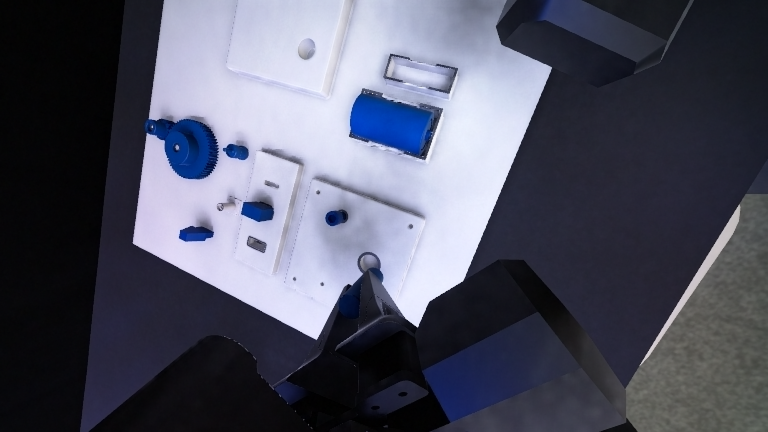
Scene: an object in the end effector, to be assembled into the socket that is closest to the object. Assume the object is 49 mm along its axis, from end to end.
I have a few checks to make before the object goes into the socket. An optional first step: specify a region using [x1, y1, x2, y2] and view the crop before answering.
[320, 240, 420, 340]
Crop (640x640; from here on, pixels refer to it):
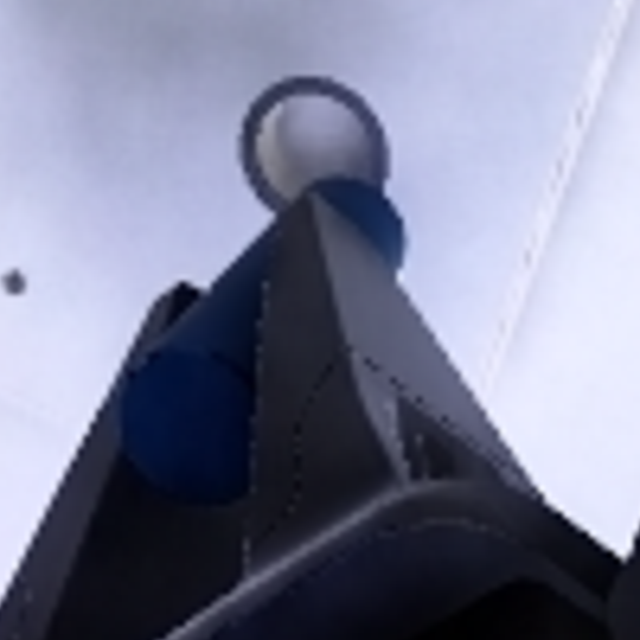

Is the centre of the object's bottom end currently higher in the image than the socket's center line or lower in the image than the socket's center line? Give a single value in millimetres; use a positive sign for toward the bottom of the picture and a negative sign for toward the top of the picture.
3.8

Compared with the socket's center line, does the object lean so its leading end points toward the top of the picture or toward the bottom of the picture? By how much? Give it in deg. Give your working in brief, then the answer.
Leading end at (345, 236)
30 mm back along its center line: (263, 340)
If it were straight, that would be at (263, 334)
The difference has a component of 5.5 px toward the bottom of the picture
At about 9.0 px/mm, that's 5.5 / 9.0 = 0.6 mm
Its rear end leans asin(0.6 / 30) = 1° that way, so its leading end points toward the top of the picture
Answer: 1 deg up

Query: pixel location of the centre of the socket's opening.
(313, 153)

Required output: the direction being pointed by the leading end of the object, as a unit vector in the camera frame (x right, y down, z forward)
[0.25, -0.12, 0.96]

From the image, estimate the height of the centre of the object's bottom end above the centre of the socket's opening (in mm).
19.8

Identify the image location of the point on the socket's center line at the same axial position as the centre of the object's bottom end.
(264, 199)

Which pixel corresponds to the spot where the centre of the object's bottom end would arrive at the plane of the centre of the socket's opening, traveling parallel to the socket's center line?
(387, 186)
